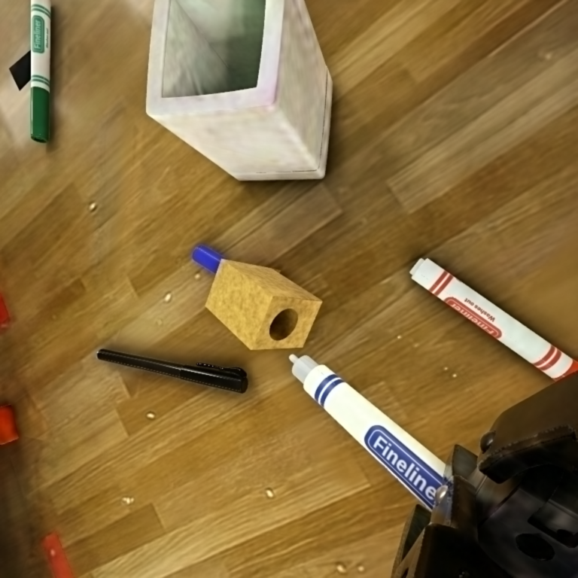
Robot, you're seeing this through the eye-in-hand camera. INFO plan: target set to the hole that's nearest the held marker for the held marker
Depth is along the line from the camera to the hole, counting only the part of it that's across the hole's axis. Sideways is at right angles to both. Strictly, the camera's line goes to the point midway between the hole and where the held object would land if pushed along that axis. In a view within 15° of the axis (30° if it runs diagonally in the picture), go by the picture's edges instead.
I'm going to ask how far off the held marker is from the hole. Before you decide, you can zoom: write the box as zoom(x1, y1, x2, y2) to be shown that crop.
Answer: zoom(200, 230, 390, 420)
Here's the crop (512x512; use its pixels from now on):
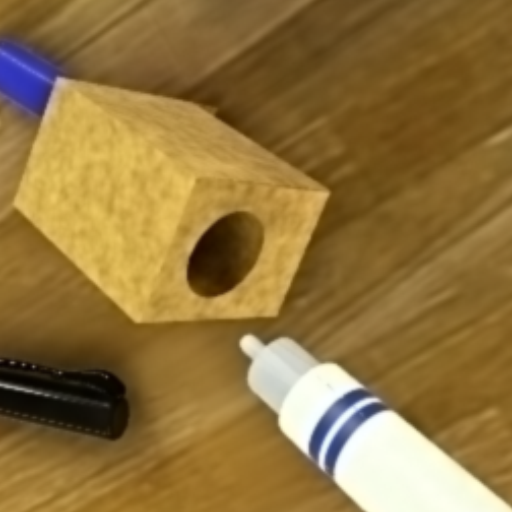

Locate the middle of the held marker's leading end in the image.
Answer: (243, 338)

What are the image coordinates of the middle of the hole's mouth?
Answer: (226, 254)

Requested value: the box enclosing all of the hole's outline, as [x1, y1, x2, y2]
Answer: [186, 211, 264, 297]

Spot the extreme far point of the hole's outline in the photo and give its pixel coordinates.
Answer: (248, 274)

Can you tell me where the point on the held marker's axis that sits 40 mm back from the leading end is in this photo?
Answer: (410, 487)

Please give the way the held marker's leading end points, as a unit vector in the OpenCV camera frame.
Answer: [-0.62, -0.42, 0.66]

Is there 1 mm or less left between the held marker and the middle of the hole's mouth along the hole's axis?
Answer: No

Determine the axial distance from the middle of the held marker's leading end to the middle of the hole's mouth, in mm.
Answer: 18.2 mm

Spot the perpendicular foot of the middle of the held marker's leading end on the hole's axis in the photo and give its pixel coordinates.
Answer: (288, 303)

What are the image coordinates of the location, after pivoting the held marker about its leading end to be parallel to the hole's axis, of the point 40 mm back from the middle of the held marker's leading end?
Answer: (413, 486)

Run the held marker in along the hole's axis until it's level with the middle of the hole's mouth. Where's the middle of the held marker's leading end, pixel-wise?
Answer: (182, 286)

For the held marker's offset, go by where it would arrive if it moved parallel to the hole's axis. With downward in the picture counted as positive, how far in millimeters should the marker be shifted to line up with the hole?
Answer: -10.0 mm

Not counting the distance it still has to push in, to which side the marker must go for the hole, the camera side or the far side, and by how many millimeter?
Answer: To the far side, 4.3 mm.

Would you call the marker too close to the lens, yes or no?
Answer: Yes

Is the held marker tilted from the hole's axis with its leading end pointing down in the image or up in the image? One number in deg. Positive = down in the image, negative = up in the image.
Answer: -1

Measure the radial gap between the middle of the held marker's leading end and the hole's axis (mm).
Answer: 10.9 mm
